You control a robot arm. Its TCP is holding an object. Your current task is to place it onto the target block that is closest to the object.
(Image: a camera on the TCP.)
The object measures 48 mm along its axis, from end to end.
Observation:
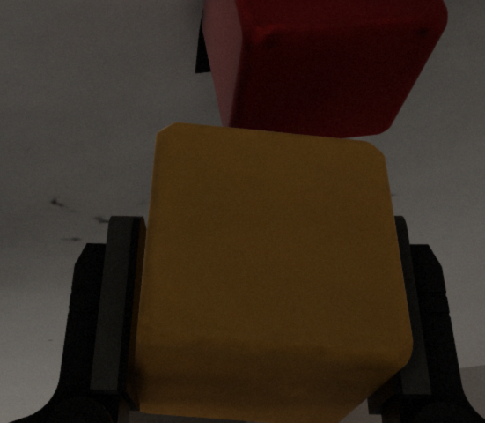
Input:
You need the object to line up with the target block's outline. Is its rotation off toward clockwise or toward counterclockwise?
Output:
It's off toward clockwise.
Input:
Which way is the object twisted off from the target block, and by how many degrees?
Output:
Clockwise, 4°
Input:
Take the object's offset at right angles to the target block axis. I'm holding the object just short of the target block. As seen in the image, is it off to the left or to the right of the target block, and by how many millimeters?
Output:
To the left, 24 mm
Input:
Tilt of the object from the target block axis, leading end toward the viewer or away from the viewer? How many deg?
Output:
9° away
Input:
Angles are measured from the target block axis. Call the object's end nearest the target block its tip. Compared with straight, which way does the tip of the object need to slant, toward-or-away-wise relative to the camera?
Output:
Toward the camera
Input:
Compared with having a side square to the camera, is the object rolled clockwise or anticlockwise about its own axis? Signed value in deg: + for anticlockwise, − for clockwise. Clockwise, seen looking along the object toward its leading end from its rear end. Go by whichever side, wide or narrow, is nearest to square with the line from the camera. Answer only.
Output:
-11
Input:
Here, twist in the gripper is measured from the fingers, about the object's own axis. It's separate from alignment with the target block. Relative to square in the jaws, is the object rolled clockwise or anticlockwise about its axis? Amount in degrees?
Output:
8° clockwise
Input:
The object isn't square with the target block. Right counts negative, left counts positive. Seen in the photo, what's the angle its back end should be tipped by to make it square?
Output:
-9°
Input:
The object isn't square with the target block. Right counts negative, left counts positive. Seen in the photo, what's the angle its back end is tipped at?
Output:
9°
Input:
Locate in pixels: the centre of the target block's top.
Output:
x=328, y=94
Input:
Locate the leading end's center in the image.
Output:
x=252, y=191
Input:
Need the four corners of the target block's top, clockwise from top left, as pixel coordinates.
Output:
x=247, y=37, x=455, y=18, x=388, y=136, x=227, y=153
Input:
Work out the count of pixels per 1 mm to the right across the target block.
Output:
4.1
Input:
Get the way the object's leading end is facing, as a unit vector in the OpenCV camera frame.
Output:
[0.05, -0.84, 0.54]
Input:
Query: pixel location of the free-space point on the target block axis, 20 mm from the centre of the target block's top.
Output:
x=348, y=161
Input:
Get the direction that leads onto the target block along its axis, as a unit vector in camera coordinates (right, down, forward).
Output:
[-0.14, -0.88, 0.45]
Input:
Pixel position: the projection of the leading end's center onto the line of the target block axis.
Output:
x=352, y=173
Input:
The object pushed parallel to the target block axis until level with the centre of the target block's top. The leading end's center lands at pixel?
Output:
x=234, y=111
